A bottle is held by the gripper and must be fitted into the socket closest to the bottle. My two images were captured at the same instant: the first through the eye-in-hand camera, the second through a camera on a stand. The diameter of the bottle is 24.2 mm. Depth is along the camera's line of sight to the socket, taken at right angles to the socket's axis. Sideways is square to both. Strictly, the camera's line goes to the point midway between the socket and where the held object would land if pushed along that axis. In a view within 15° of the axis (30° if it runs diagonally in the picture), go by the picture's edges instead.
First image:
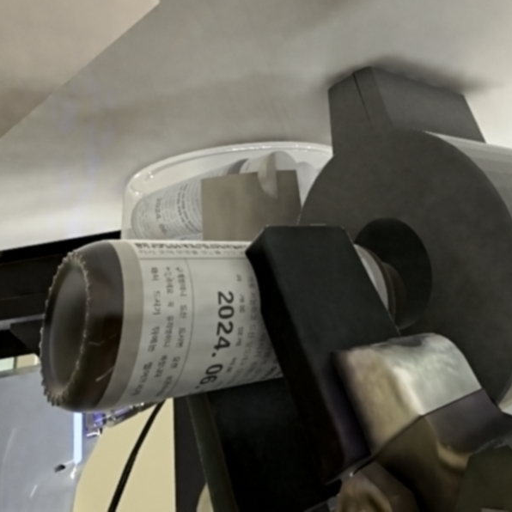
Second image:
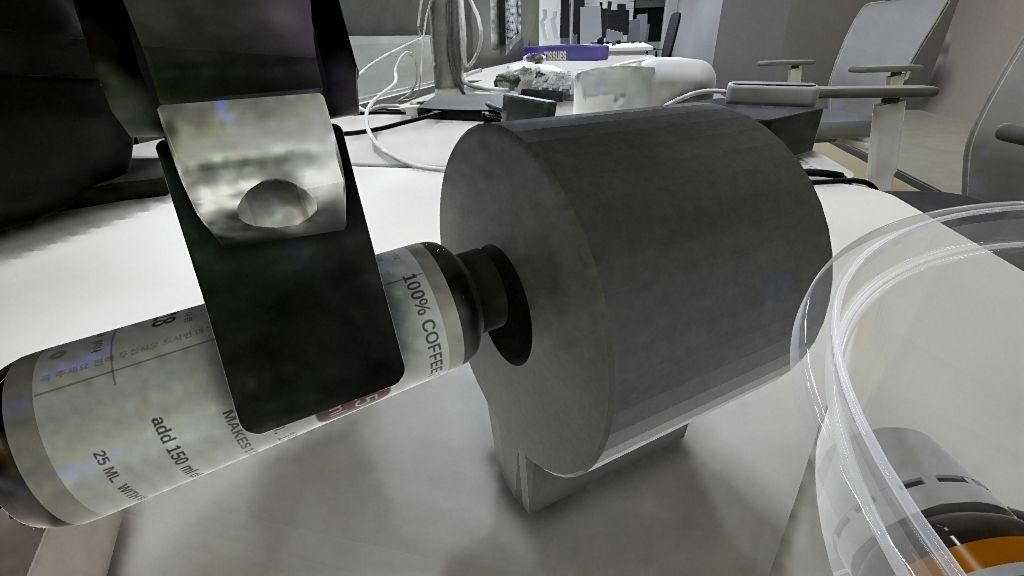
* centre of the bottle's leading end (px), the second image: (487,287)
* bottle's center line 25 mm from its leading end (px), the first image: (298,304)
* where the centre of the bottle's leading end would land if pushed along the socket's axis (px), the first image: (389,296)
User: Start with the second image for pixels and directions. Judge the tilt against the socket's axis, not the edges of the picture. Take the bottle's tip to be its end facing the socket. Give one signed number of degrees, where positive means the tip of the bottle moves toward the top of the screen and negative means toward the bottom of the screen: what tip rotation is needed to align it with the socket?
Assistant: -5
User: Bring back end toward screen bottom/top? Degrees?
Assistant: Toward screen top, 5°
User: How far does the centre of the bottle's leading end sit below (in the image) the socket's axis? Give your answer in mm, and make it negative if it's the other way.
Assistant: -4.2
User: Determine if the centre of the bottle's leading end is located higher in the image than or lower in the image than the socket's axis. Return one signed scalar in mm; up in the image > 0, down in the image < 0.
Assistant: +4.2
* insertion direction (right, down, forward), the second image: [0.88, -0.23, 0.41]
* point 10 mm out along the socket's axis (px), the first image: (361,275)
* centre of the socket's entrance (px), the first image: (387,271)
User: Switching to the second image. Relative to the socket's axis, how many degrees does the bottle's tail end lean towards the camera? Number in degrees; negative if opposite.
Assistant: +1
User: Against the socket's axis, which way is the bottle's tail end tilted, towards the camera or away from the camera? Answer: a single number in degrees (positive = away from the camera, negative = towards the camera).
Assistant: -1
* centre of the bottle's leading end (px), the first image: (380,297)
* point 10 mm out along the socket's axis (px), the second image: (455,318)
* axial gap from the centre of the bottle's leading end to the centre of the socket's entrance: 3.3 mm
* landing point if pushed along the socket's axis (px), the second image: (502,283)
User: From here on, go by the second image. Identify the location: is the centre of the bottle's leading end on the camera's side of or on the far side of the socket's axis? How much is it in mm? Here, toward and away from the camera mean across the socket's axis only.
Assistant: 3.6 mm to the camera's side
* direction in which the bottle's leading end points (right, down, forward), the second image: [0.85, -0.31, 0.42]
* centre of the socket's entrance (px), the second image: (500,305)
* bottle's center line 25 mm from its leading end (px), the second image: (360,332)
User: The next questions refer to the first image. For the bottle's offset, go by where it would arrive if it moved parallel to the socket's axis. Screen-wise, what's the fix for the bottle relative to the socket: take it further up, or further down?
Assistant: Take it further up on the screen.
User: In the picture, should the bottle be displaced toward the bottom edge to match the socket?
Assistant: No
